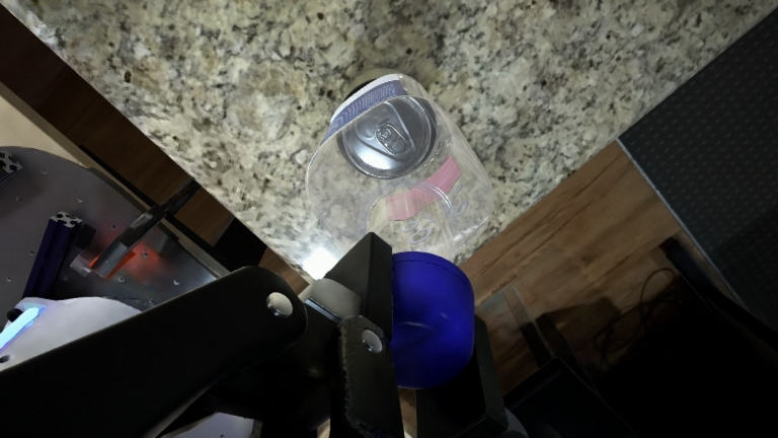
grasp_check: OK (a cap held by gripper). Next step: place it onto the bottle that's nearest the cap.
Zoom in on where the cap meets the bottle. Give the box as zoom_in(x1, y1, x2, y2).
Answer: zoom_in(280, 190, 520, 430)
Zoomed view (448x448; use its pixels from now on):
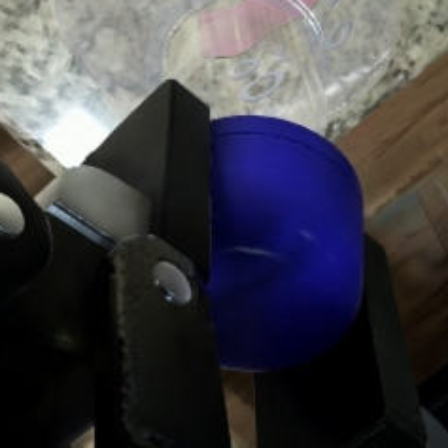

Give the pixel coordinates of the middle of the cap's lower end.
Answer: x=254, y=199

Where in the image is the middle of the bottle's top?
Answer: x=245, y=117

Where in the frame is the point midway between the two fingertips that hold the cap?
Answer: x=234, y=205

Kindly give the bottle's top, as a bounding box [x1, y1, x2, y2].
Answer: [162, 39, 328, 190]

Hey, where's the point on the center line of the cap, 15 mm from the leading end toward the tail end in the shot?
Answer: x=246, y=277

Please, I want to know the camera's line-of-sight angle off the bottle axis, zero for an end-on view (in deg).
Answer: 24

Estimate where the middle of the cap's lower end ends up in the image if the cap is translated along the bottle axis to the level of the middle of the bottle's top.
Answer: x=248, y=162

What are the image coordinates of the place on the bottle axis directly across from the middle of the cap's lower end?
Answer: x=251, y=151

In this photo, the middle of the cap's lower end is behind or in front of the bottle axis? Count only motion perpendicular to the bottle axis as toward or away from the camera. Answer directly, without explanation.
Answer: behind

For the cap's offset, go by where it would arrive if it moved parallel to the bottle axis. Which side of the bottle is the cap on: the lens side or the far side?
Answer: the far side

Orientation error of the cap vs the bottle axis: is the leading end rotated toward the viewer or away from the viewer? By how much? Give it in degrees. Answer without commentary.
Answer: 12° toward

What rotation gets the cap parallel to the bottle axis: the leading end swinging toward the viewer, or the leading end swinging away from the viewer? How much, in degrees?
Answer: 12° away
